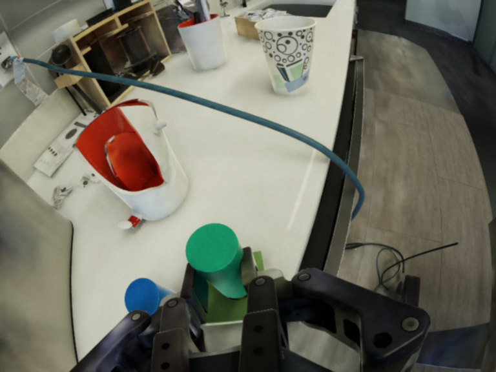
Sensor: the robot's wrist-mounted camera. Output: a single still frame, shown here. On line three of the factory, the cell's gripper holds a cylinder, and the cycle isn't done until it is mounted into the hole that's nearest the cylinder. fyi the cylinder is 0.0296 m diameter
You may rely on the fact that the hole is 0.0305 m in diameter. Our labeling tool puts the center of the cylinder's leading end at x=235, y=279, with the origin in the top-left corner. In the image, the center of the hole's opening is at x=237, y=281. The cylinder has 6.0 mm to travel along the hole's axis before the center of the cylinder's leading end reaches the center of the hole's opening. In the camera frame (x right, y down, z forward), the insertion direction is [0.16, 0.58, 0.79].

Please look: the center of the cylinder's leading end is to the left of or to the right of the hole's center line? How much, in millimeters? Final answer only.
0.1 mm left

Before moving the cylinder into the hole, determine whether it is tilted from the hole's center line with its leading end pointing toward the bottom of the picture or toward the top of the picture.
Down

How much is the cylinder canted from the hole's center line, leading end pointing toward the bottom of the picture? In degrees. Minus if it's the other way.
4

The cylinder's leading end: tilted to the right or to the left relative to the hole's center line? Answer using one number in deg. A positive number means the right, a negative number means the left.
1
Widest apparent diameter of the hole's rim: 39 px
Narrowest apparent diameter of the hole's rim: 37 px
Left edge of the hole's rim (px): x=218, y=281
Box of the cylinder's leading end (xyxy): [216, 262, 255, 298]
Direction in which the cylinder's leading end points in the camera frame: [0.18, 0.64, 0.75]
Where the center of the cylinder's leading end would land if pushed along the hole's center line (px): x=237, y=281
